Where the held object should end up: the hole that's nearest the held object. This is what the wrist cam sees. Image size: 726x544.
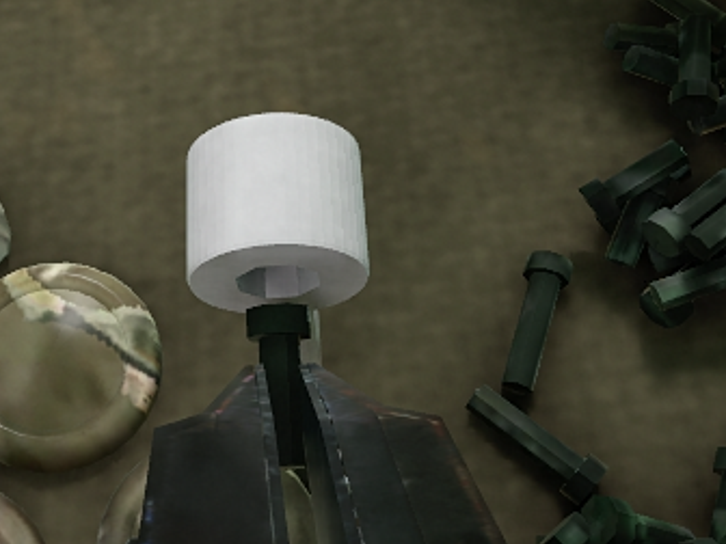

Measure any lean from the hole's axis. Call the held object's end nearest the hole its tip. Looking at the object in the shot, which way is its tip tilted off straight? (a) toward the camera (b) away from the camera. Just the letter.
a
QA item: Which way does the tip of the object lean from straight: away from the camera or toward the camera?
The tip leans 10° toward the camera.
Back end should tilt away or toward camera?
toward
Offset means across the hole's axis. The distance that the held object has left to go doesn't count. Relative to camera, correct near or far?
Near
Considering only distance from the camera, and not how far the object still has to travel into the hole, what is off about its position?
It is too far from the camera
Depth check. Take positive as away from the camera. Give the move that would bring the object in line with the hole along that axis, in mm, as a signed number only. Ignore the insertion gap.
-3
